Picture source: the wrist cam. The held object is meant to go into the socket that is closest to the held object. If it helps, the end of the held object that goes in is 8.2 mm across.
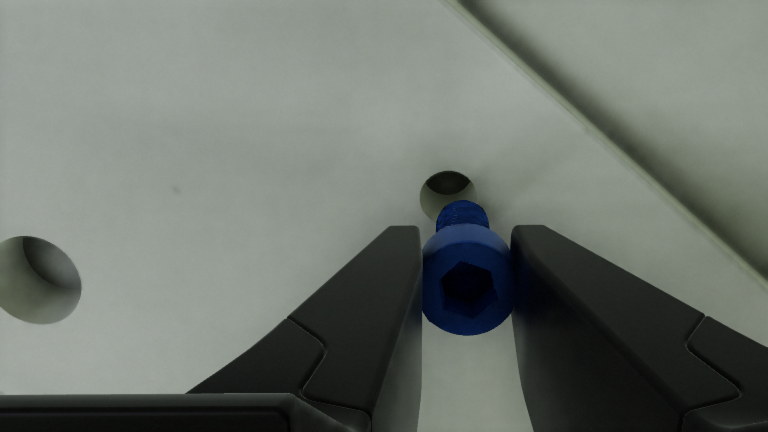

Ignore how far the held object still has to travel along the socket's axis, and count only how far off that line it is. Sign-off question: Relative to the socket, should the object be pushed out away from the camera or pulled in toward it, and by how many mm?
In toward the camera, 3 mm
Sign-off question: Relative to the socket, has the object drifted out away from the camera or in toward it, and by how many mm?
Out away from the camera, 3 mm
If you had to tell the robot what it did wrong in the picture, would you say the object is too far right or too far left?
I'd say it's too far right.
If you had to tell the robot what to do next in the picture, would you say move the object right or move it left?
I'd say move it left.
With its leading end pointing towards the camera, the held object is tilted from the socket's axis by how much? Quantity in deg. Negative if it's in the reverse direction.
-5
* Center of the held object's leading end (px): (462, 223)
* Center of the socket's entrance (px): (448, 198)
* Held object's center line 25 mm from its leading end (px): (466, 280)
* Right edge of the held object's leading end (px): (488, 222)
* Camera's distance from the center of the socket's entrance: 13.1 cm
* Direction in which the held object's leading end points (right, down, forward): [0.07, -0.29, 0.96]
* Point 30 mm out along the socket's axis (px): (451, 279)
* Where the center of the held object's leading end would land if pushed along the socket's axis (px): (461, 217)
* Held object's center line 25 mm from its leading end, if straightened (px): (467, 295)
